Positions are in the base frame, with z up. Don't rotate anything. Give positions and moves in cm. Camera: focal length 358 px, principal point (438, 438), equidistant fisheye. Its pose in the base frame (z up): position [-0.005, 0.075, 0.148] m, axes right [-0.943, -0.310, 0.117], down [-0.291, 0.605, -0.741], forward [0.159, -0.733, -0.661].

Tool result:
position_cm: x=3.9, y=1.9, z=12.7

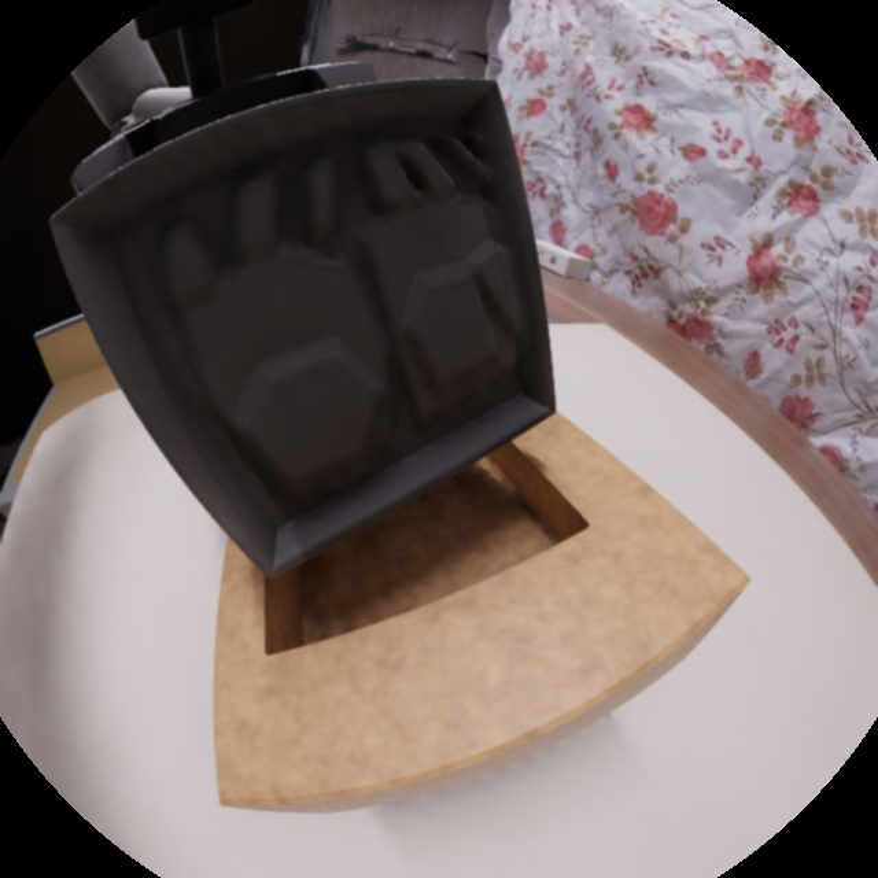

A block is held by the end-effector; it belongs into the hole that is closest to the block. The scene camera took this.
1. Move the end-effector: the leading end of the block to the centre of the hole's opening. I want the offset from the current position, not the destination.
x=-0.8, y=0.7, z=-1.0

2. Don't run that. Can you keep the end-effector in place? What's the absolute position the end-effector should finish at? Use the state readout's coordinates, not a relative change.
x=3.9, y=1.9, z=12.7
